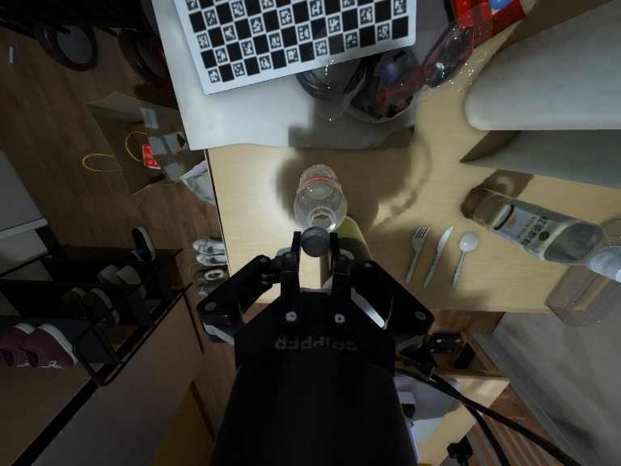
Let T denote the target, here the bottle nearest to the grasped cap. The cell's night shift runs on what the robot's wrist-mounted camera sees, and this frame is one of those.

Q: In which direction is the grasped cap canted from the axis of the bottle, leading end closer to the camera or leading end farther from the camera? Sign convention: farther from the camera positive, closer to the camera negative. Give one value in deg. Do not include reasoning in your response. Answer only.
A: -4
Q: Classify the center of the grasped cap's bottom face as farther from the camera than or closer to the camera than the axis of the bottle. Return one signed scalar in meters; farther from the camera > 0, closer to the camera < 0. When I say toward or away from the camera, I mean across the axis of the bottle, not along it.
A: 0.0100
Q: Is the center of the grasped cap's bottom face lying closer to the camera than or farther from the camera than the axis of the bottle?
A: farther
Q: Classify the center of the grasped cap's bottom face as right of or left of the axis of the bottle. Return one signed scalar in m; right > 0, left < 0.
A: -0.0067
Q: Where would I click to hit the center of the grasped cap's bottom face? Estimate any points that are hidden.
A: [315, 240]
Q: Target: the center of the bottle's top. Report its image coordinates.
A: [321, 223]
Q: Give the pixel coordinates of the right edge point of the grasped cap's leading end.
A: [331, 239]
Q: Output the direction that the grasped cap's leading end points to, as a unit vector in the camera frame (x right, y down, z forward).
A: [0.03, -0.51, 0.86]
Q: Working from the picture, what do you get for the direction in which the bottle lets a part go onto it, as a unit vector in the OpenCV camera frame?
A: [0.02, -0.44, 0.90]
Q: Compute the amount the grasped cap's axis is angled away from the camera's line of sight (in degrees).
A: 32
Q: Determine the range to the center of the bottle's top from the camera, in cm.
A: 20.6 cm
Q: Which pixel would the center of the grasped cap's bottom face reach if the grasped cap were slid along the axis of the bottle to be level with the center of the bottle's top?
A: [315, 232]
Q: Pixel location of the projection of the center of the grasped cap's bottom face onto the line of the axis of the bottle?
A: [322, 230]
